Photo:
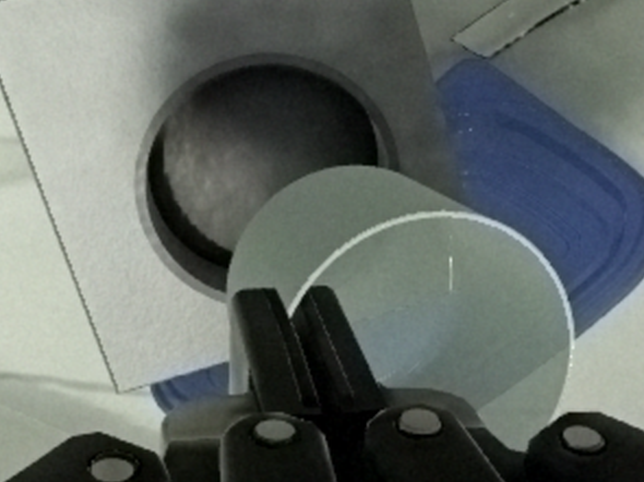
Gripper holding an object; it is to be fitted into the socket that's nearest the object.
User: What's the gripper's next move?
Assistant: Tilt the object's rear end 9 degrees to the left and 3 degrees away from the viewer, pivoting on its leading end. Shift the object 8.5 mm to the left and 18.2 mm toward the viewer. Then push it straight in.
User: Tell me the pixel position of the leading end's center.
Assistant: [345, 284]
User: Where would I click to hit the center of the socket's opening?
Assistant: [268, 185]
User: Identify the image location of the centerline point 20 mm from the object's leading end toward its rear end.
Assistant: [376, 316]
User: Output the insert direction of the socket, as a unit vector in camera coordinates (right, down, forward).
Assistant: [0.08, -0.25, 0.96]
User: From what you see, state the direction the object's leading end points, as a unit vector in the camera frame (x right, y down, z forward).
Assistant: [-0.05, -0.15, 0.99]
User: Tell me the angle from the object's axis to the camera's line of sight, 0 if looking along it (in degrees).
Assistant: 22
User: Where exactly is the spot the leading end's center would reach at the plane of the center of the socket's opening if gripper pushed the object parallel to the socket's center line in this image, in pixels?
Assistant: [336, 258]
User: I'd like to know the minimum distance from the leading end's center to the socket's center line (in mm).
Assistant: 20.1
